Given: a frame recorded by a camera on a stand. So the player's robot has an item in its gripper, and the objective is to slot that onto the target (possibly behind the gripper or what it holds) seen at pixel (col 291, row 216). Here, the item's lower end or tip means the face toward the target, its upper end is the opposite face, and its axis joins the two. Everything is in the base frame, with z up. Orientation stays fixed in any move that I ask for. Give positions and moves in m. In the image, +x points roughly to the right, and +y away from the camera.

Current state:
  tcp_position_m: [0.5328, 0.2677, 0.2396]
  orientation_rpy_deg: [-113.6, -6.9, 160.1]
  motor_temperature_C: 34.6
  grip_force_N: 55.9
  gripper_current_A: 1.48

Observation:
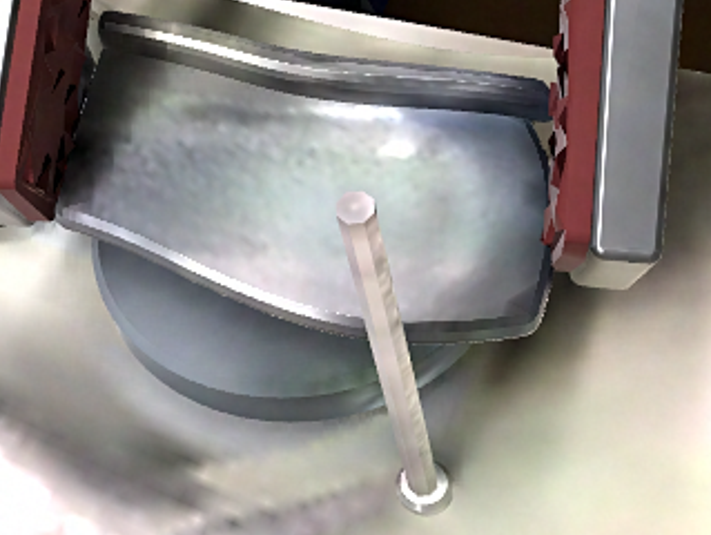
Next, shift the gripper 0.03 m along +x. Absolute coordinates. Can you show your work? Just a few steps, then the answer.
Now at [0.5328, 0.2677, 0.2396]
Move by [0.0300, 0.0000, 0.0000]
x: 0.5328 + 0.0300 = 0.5628
y: 0.2677 + 0.0000 = 0.2677
z: 0.2396 + 0.0000 = 0.2396
=> [0.5628, 0.2677, 0.2396]
